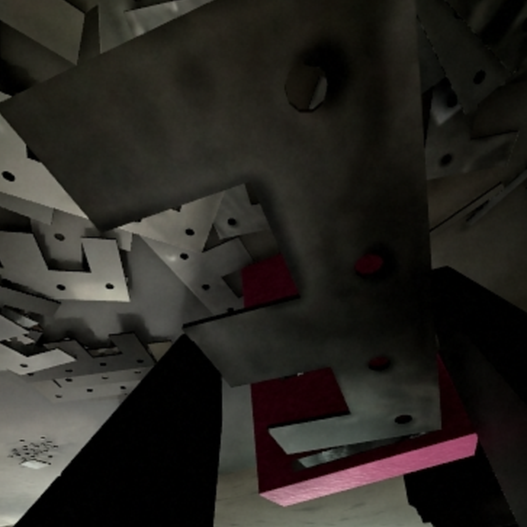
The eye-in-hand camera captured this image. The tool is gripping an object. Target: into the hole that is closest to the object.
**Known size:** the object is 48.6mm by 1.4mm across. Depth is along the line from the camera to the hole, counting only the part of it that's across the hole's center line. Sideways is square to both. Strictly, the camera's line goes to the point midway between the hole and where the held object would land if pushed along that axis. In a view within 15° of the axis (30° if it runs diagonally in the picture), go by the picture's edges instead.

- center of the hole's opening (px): (359, 447)
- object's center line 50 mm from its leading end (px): (314, 337)
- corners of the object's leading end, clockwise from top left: (287, 450), (440, 425), (441, 429), (287, 454)
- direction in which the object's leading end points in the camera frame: [0.31, 0.65, 0.70]
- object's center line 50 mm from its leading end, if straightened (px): (312, 360)
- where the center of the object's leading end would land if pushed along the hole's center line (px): (374, 463)
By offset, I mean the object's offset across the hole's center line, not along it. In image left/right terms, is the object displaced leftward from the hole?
No
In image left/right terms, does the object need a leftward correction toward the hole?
Yes
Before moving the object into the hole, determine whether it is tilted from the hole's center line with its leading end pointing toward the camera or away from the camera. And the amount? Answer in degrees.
toward, 6°
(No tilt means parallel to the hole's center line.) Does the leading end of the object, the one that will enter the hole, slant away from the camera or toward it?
toward
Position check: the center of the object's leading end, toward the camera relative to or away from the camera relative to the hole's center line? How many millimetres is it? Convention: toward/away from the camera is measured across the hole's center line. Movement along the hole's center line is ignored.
toward, 8.0 mm
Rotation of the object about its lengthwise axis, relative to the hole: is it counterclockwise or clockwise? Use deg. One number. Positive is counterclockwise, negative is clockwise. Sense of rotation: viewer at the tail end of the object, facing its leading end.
-7
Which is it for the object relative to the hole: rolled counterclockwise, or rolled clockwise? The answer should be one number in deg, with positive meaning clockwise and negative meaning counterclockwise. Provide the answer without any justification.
7
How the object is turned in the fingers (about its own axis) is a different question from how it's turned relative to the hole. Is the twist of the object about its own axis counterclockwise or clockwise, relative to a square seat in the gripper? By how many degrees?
0°
